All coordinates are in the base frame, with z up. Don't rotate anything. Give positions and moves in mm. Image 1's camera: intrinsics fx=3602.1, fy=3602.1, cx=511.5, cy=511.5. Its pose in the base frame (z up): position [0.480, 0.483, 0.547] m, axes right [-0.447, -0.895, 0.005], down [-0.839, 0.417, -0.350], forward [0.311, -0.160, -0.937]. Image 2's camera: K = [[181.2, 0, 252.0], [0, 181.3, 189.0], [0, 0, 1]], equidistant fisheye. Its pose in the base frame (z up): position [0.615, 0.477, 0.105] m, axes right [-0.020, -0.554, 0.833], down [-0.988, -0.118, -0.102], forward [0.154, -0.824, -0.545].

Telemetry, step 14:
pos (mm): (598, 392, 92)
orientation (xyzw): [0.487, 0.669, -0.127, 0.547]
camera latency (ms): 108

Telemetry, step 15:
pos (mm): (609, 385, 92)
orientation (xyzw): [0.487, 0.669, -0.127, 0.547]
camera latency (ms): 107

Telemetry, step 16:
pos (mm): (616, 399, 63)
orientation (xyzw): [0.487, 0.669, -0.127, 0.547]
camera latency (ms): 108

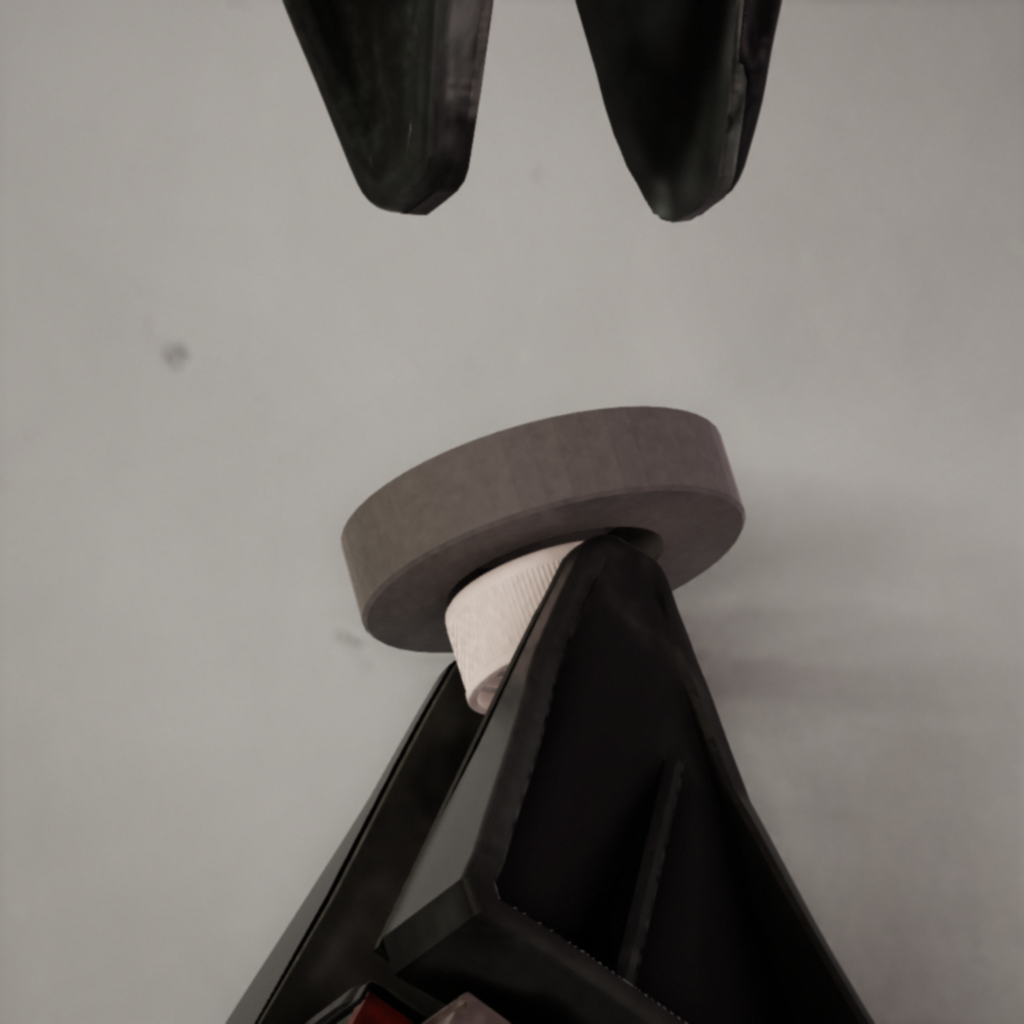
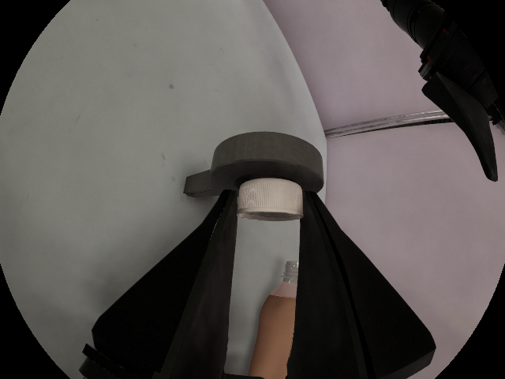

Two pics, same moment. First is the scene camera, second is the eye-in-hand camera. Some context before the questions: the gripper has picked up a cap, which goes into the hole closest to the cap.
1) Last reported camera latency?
108 ms
